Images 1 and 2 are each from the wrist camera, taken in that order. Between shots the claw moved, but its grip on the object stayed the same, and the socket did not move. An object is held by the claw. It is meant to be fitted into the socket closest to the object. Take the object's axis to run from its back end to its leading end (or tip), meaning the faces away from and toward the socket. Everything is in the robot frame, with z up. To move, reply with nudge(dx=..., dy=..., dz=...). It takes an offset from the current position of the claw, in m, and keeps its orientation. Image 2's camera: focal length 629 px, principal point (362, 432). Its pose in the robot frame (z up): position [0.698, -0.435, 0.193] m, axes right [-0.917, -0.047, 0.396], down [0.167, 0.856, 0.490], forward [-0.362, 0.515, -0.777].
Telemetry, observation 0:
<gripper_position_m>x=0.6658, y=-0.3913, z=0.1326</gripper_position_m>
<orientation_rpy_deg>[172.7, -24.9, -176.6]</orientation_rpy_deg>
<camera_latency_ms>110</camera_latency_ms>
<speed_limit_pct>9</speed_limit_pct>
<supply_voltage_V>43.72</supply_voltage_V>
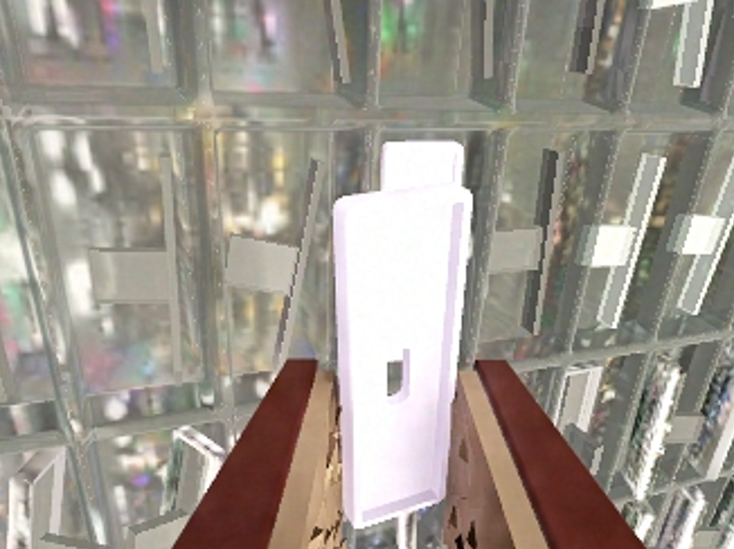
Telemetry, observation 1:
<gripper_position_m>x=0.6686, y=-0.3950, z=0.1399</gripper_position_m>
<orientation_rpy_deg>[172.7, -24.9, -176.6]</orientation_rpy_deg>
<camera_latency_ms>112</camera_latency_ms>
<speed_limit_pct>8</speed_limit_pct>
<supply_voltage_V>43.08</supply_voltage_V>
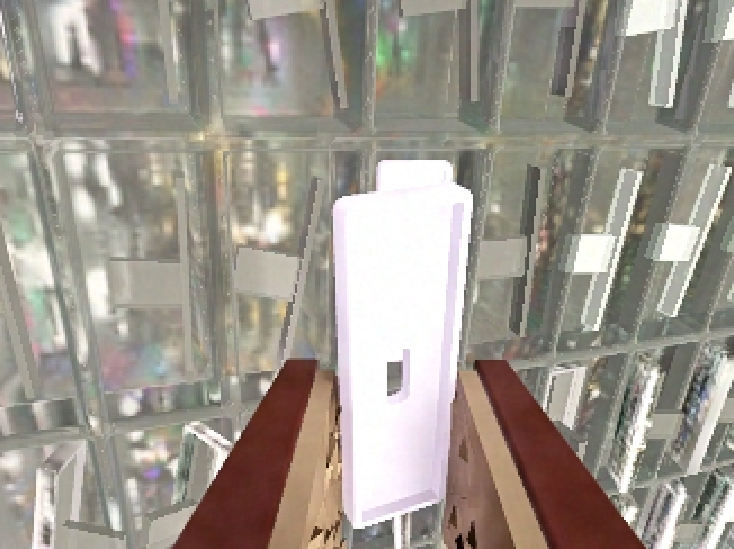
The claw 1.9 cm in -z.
nudge(dx=0.0000, dy=0.0000, dz=-0.0190)

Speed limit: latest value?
8%
